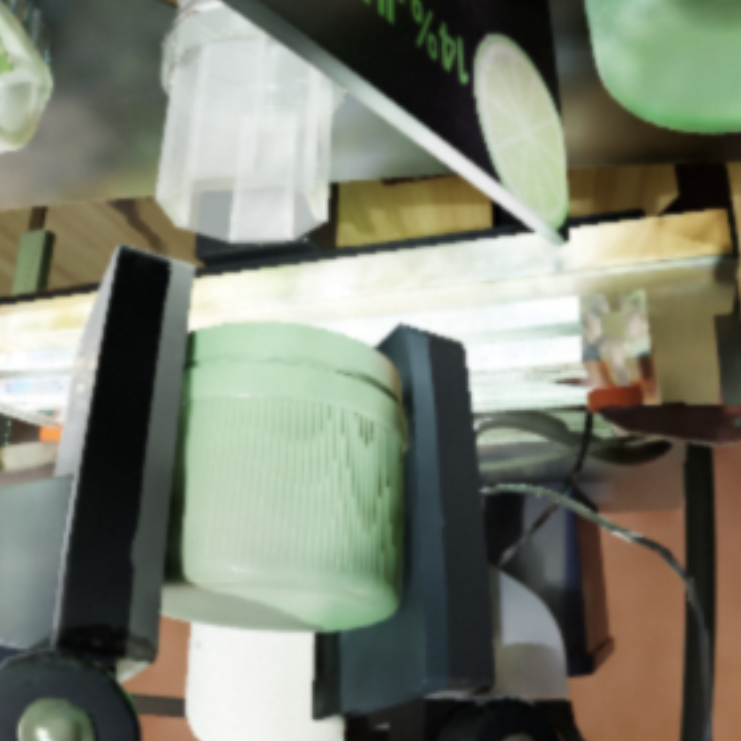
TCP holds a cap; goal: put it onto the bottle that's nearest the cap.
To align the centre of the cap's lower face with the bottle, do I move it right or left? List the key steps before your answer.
Leading end at (275, 383), bottle at (242, 210)
Gap along the axis ≈ 23.2 mm
Pushed straight on, it lands at (288, 176)
Its miss has a component of 43.5 px right
Scale that way ≈ 8.76 px/mm
Offset = 43.5 / 8.76 = 5.0 mm
=> Left

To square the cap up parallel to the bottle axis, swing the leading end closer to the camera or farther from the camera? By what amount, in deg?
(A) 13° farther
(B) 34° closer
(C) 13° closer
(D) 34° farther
C

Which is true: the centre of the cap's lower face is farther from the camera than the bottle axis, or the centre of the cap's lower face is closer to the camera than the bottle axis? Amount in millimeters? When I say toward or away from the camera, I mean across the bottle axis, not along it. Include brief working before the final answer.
Leading end at (275, 383), bottle at (242, 210)
Gap along the axis ≈ 23.2 mm
Pushed straight on, it lands at (288, 176)
Its miss has a component of 36.7 px closer to the camera
Scale that way ≈ 3.92 px/mm
Offset = 36.7 / 3.92 = 9.4 mm
=> Closer, 9.4 mm
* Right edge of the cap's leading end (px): (399, 393)
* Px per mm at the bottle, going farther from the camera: 3.6
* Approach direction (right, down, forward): [0.06, -0.94, 0.34]
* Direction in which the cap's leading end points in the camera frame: [0.06, -0.84, 0.54]
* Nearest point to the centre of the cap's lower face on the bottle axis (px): (226, 400)
